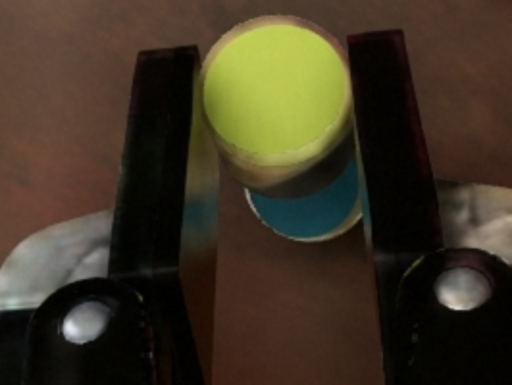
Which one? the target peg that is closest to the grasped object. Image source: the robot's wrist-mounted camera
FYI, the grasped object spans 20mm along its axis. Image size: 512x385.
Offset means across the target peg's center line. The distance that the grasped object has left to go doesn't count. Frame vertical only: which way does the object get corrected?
Toward the bottom

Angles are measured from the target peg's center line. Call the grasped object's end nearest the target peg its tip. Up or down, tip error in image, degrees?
Down 9.9°

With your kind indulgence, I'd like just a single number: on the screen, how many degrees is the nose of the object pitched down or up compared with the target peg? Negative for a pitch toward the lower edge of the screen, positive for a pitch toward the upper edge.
-9.9°

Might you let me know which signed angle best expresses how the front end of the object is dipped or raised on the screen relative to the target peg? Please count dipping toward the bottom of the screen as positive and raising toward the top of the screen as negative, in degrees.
+9.9°

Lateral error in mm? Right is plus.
-2 mm

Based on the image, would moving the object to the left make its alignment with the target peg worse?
Yes
